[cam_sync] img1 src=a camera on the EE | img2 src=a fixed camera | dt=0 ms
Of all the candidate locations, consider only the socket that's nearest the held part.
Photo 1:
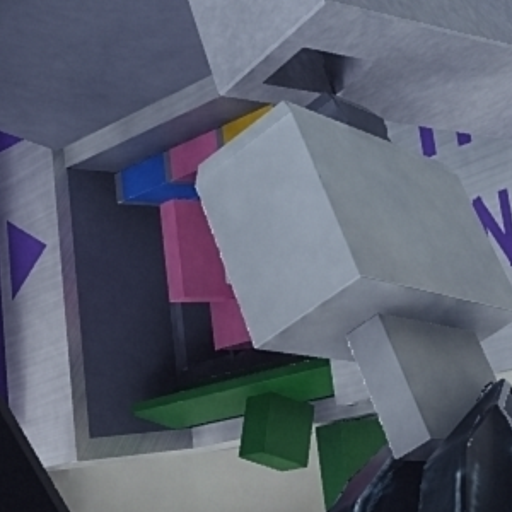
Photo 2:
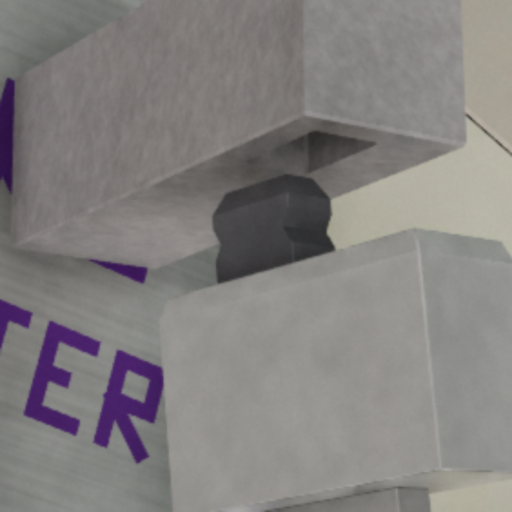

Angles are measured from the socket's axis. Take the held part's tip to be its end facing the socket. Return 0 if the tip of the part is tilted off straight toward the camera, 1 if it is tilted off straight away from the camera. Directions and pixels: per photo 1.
1
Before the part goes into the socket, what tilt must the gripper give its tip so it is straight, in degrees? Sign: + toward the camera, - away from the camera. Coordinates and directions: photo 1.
+3°
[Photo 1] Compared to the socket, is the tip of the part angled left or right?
Left.
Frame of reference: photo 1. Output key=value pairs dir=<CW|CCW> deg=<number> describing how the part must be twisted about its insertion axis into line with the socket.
dir=CCW deg=11
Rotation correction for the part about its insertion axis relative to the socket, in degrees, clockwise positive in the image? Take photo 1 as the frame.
-11
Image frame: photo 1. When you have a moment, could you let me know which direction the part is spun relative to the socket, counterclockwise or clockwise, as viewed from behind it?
Clockwise
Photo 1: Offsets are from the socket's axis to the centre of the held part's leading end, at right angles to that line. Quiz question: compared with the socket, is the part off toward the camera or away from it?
Away from it
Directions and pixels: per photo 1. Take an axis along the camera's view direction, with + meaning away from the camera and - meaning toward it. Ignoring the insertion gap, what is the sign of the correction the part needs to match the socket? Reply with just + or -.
-
